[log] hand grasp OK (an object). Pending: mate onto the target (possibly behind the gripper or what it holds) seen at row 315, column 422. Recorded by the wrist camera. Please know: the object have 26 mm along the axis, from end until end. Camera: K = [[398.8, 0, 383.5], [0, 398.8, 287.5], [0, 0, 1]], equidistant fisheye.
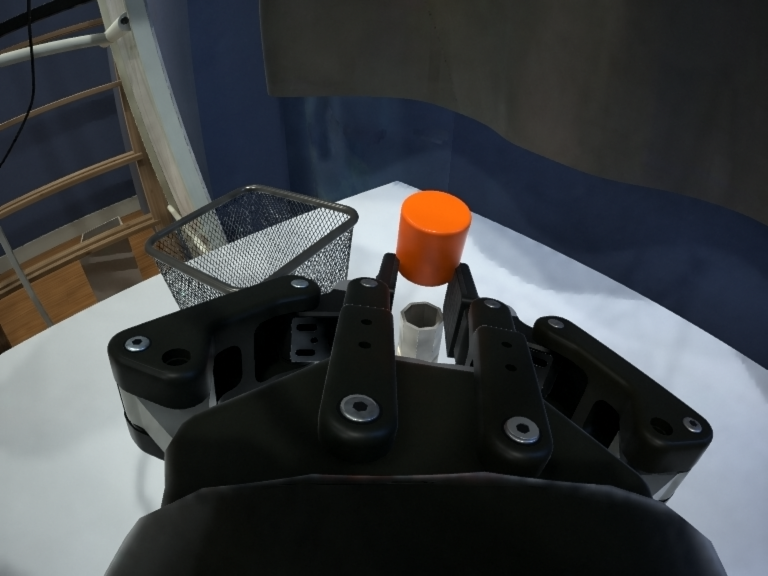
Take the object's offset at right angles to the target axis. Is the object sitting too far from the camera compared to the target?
No
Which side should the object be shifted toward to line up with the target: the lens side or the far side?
the far side
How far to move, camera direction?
1.6 mm away from the camera.
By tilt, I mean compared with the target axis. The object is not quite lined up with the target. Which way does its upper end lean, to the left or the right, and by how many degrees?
To the right, 4°
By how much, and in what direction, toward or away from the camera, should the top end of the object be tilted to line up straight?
11° away from the camera
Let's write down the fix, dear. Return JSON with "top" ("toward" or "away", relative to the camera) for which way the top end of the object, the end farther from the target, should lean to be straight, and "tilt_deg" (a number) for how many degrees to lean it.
{"top": "away", "tilt_deg": 11}
